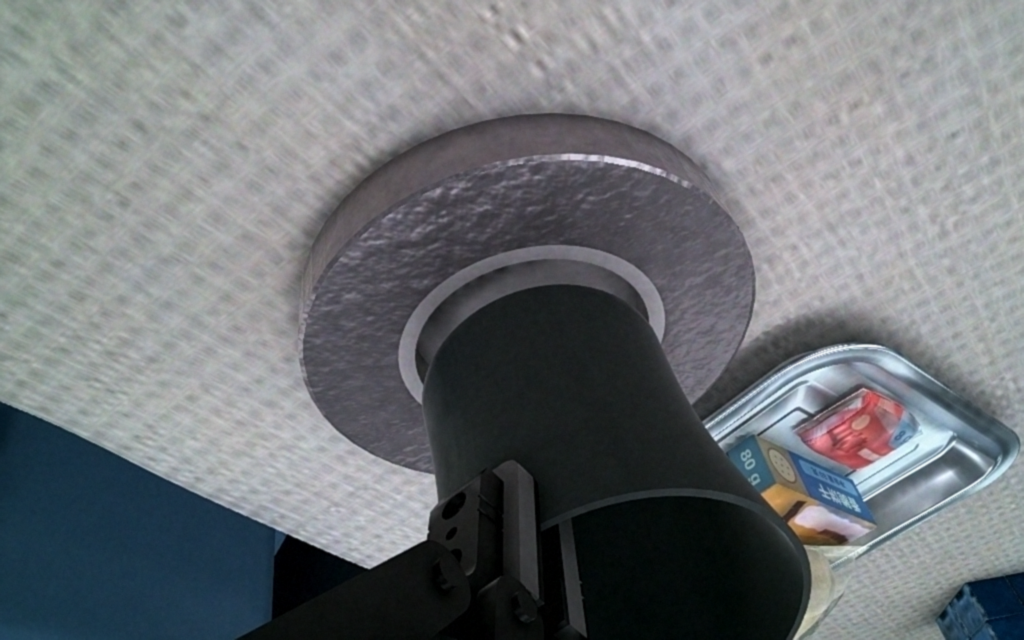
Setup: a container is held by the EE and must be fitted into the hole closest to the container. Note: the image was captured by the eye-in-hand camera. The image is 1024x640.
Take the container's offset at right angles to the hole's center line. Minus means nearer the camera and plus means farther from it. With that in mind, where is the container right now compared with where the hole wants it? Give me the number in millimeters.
-1.2 mm
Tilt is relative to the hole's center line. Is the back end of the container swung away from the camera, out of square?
No
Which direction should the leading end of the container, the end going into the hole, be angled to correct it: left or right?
right
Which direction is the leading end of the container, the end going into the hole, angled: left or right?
left
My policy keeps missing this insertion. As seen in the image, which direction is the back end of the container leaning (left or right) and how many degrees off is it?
Right, 4 degrees
